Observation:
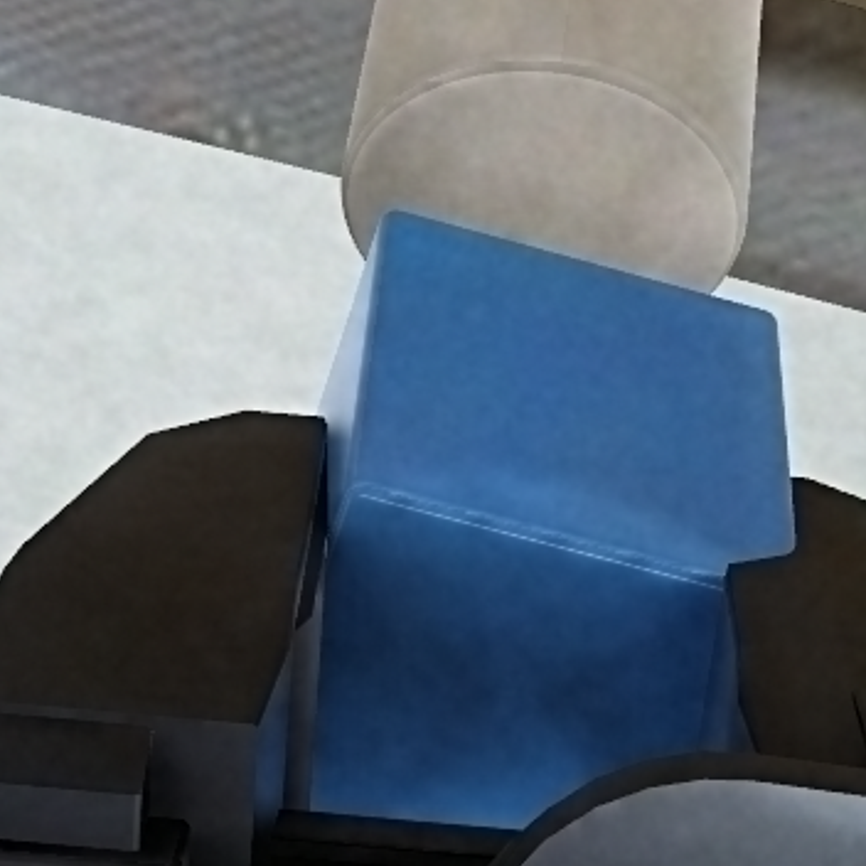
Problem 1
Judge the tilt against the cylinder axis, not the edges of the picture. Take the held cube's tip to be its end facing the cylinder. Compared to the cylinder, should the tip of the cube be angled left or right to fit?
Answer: Right.
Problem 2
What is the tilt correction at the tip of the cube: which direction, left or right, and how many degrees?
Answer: Right, 3°
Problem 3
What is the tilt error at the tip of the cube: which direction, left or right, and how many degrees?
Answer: Left, 3°
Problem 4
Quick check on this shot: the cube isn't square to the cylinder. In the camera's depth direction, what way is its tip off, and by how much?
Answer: Away from the camera, 14°
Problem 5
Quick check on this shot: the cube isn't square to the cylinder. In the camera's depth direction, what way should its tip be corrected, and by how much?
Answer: Toward the camera, 14°
